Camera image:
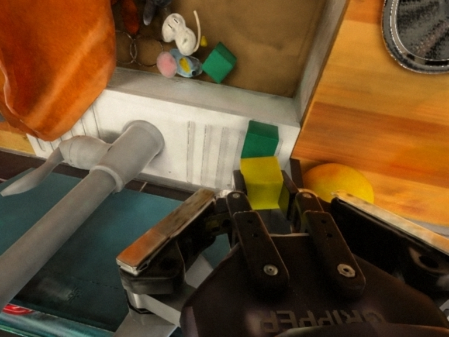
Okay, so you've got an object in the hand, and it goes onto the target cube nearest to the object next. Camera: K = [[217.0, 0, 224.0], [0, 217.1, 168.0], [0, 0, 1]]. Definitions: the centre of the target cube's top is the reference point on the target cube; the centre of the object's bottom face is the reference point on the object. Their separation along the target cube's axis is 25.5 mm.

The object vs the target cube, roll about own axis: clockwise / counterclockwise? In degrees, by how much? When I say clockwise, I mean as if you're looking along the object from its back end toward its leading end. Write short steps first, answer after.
Across its leading end, its midline runs from (240, 171) to (275, 169)
Matched to the target cube, that would run from (240, 168) to (274, 172)
So it's rolled about 14° counterclockwise
=> counterclockwise, 14 degrees
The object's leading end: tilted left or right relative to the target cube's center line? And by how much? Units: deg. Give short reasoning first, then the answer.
Leading end at (257, 170)
20 mm back along its center line: (261, 188)
If it were straight, that would be at (256, 186)
The difference has a component of 4.7 px right
At about 1.34 px/mm, that's 4.7 / 1.34 = 3.5 mm
Its back end leans asin(3.5 / 20) = 10° that way, so its leading end points left
=> left, 10 degrees
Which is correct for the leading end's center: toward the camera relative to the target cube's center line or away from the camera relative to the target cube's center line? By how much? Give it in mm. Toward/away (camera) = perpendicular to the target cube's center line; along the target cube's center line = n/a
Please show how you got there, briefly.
Leading end at (257, 170), target cube at (258, 150)
Gap along the axis ≈ 25.5 mm
Pushed straight on, it lands at (259, 153)
Its miss has a component of 3.4 px away from the camera
Scale that way ≈ 0.93 px/mm
Offset = 3.4 / 0.93 = 3.7 mm
=> away, 3.7 mm
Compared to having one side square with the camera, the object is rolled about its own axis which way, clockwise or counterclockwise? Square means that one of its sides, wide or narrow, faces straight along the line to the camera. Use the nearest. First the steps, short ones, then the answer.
Across its leading end, its midline runs from (240, 171) to (275, 169)
Square to the camera, that would run from (240, 173) to (275, 167)
So it's rolled about 9° clockwise
=> clockwise
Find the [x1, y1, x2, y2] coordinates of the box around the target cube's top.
[239, 132, 279, 166]
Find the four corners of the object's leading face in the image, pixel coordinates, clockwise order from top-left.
(239, 157), (276, 155), (274, 182), (240, 184)
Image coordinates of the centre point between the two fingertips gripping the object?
(258, 179)
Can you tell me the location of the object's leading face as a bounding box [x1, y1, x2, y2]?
[239, 155, 276, 184]
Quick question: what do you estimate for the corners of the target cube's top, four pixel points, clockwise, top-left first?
(246, 132), (279, 140), (270, 166), (239, 159)
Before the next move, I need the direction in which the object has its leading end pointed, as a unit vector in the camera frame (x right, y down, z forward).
[0.00, -0.66, 0.75]
